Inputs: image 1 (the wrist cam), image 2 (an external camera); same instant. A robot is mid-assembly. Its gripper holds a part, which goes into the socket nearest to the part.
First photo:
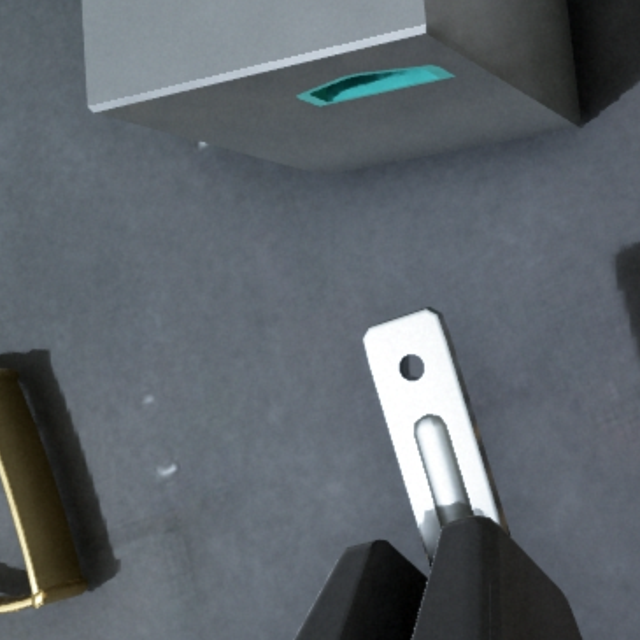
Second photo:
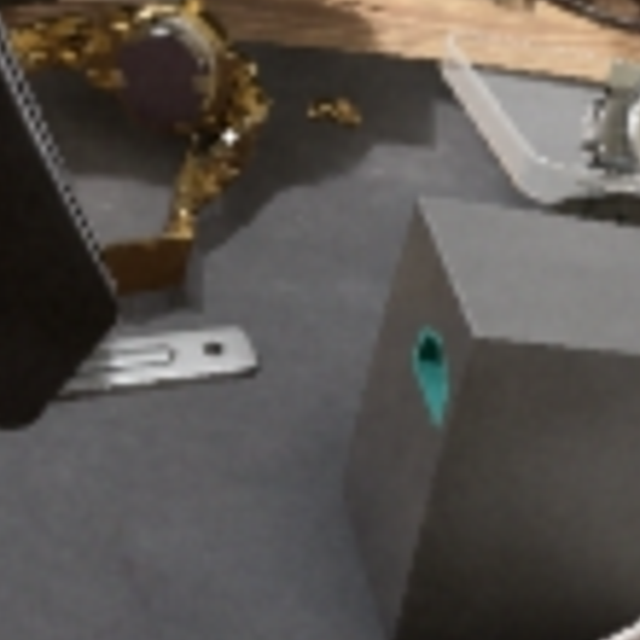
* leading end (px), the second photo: (252, 350)
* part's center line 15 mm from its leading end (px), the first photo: (454, 500)
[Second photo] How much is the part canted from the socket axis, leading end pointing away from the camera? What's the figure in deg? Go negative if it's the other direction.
7.7
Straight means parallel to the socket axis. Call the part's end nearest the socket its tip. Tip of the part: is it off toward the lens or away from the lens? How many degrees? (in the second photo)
Away from the lens, 7.7°
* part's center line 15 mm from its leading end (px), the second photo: (107, 367)
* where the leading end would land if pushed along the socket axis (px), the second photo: (438, 363)
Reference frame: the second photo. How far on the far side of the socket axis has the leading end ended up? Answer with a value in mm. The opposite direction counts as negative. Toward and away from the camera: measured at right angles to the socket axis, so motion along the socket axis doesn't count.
-2
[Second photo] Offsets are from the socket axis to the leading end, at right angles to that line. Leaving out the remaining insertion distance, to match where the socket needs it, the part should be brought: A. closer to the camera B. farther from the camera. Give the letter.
B
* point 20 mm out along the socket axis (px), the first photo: (390, 320)
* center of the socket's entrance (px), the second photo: (432, 367)
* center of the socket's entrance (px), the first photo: (368, 83)
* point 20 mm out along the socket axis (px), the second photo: (247, 354)
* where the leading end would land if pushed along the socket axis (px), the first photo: (376, 76)
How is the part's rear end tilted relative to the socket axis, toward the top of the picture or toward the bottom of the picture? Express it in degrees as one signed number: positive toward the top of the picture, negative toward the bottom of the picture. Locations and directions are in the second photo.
-8.6
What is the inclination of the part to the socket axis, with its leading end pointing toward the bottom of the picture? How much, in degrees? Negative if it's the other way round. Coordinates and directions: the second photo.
-8.6
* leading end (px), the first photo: (398, 316)
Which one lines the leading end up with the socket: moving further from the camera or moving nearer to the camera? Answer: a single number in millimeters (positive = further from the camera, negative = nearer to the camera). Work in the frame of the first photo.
2
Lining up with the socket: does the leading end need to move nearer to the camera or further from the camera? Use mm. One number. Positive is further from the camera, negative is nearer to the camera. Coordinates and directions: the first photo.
2
